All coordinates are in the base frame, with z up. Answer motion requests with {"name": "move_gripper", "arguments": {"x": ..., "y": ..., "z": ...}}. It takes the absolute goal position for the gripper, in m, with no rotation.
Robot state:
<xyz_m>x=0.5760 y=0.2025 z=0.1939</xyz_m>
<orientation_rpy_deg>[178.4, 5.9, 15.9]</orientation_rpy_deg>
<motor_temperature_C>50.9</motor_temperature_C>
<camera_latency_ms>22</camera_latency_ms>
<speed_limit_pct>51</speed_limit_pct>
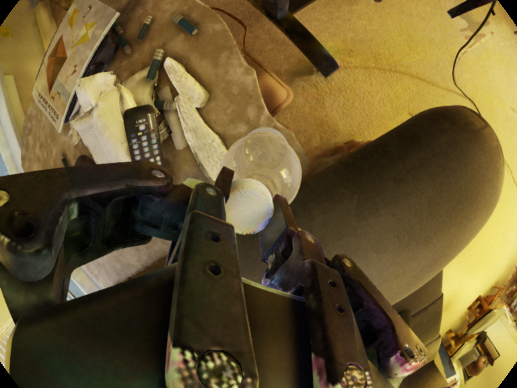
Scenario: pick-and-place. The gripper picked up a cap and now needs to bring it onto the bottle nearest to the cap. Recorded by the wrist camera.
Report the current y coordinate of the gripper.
0.2025
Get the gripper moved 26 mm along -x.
{"name": "move_gripper", "arguments": {"x": 0.5500, "y": 0.2025, "z": 0.1939}}
